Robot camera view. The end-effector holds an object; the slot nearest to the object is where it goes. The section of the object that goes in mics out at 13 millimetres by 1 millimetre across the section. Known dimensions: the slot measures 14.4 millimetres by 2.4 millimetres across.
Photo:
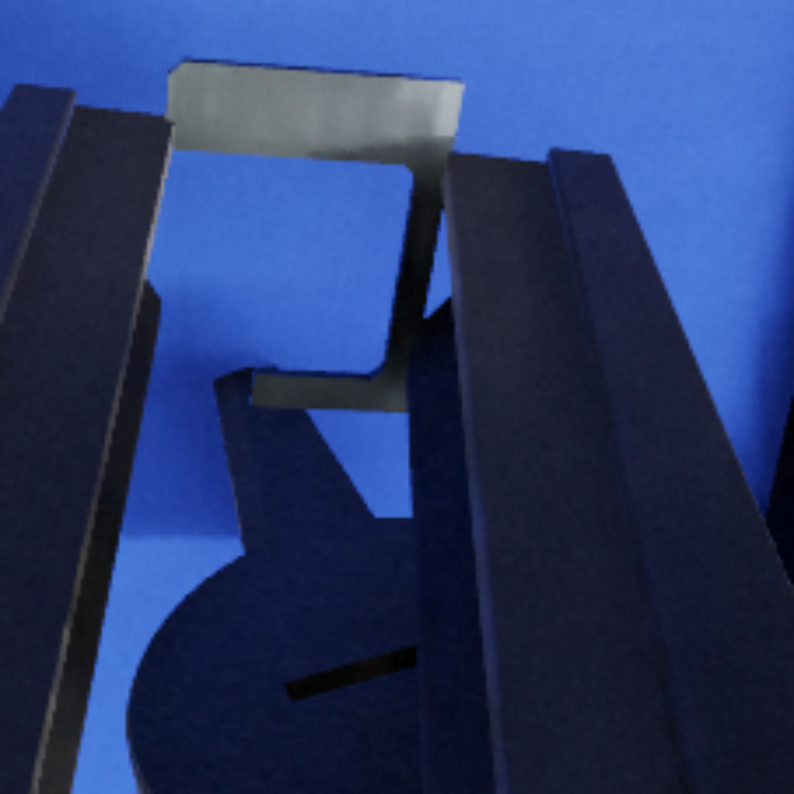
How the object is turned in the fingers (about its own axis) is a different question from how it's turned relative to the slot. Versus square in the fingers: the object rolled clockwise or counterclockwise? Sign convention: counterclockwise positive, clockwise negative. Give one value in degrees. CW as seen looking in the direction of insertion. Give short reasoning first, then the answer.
Across its leading end, its midline runs from [250, 403] to [406, 409]
Square in the fingers, that would run from [250, 397] to [407, 415]
So it's rolled about 7° counterclockwise
Answer: +7
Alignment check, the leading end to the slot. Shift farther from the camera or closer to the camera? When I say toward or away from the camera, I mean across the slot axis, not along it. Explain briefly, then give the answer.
Leading end at [329, 406], slot at [367, 669]
Gap along the axis ≈ 25.1 mm
Pushed straight in, it lands at [367, 656]
Its miss has a component of 13.2 px farther from the camera
Scale that way ≈ 8.39 px/mm
Offset = 13.2 / 8.39 = 1.6 mm
Answer: closer
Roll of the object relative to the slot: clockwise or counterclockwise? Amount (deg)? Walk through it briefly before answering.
Across its leading end, its midline runs from [250, 403] to [406, 409]
Matched to the slot, that would run from [251, 408] to [404, 404]
So it's rolled about 7° clockwise
Answer: clockwise, 7°
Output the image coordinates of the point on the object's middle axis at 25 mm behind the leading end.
[371, 123]
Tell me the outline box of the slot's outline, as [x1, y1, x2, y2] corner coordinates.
[283, 637, 450, 702]
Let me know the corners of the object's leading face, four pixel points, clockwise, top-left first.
[249, 399], [405, 406], [407, 413], [250, 406]
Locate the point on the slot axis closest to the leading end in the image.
[328, 417]
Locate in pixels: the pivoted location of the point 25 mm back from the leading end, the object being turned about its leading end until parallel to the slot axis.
[285, 121]
